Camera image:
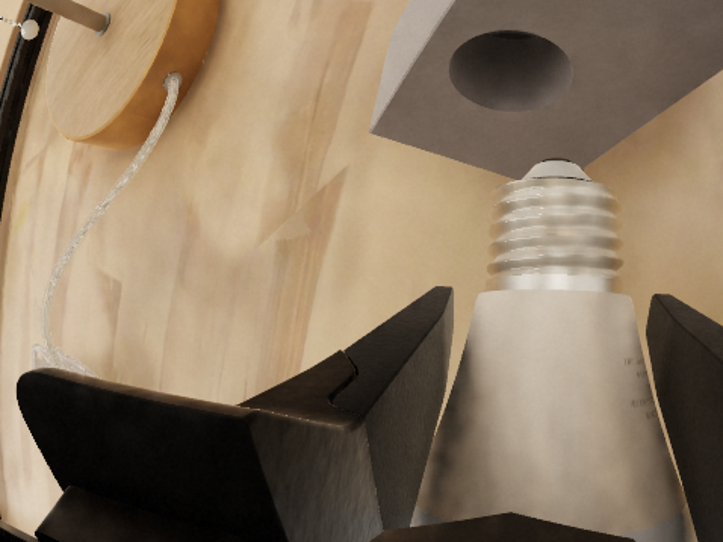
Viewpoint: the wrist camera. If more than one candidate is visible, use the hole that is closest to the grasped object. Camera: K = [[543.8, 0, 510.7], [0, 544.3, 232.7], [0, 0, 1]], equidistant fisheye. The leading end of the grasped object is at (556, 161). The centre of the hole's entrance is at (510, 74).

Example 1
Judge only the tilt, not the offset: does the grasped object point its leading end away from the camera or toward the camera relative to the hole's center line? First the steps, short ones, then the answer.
If it were straight, the grasped object would be seen about 58° from end-on
It's seen about 70° from end-on
Its rear end leans 70 - 58 = 12° away from the camera, so its leading end points toward the camera
=> Toward
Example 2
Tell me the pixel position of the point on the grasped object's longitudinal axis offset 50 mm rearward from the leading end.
(551, 415)
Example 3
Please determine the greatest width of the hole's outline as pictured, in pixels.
124 px
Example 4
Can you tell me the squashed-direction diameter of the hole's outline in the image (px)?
81 px
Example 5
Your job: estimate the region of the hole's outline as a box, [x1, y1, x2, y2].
[448, 30, 572, 111]
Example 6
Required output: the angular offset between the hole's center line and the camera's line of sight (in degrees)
49°
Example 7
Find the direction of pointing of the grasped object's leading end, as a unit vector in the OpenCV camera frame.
[0.03, -0.98, 0.21]
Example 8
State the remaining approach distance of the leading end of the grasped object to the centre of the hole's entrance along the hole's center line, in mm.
23.7 mm
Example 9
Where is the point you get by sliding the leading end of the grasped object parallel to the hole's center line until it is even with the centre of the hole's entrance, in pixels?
(556, 73)
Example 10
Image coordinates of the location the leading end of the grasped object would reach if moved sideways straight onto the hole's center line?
(505, 162)
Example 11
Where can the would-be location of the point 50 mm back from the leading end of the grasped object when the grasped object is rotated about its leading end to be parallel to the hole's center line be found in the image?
(552, 416)
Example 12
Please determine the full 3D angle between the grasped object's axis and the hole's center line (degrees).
12°
